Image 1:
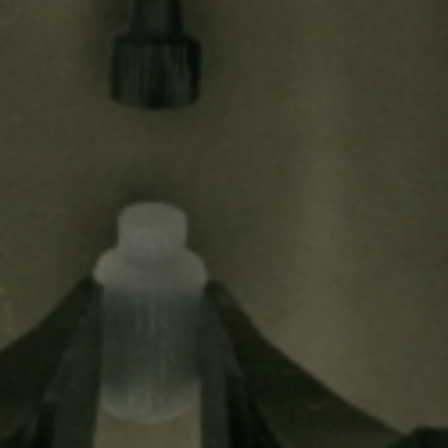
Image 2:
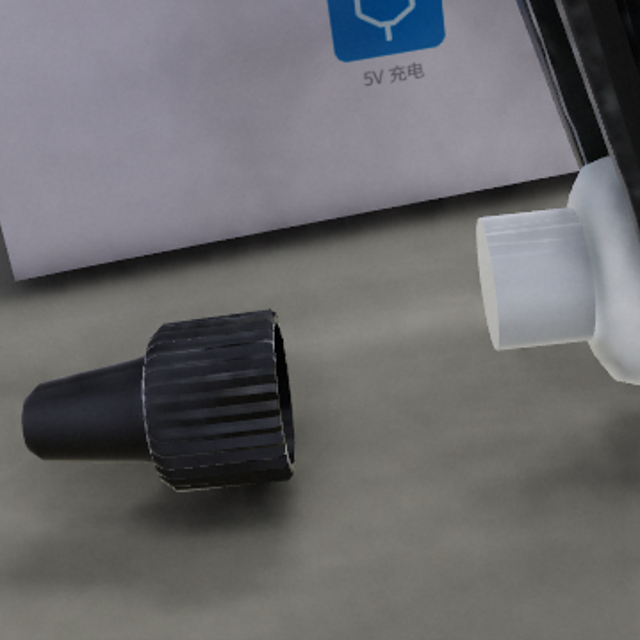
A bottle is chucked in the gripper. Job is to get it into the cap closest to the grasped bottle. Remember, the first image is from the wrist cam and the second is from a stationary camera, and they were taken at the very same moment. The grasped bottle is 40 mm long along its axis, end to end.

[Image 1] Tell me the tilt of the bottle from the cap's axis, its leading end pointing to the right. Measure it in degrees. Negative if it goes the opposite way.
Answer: 1

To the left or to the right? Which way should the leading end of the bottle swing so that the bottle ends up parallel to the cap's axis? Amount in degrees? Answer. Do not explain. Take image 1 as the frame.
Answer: left, 1°

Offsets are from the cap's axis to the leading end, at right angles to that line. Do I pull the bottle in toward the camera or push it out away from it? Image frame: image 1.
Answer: Push it out away from the camera, 8.0 mm.

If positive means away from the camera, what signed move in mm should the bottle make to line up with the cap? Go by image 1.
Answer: +8.0 mm

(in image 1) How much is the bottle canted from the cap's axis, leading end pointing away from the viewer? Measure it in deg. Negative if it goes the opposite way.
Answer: -1

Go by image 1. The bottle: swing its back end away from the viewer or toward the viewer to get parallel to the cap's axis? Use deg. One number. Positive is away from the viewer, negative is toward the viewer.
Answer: -1
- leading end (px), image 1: (153, 215)
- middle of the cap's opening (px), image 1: (154, 98)
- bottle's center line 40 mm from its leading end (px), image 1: (145, 394)
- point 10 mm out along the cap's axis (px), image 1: (152, 151)
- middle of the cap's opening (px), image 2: (284, 392)
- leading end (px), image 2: (487, 283)
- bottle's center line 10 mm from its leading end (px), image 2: (599, 271)
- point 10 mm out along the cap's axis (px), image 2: (392, 378)
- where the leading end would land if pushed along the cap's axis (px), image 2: (271, 310)
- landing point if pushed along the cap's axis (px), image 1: (156, 111)

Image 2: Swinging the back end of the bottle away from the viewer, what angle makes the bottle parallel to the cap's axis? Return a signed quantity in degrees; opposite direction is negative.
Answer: 0
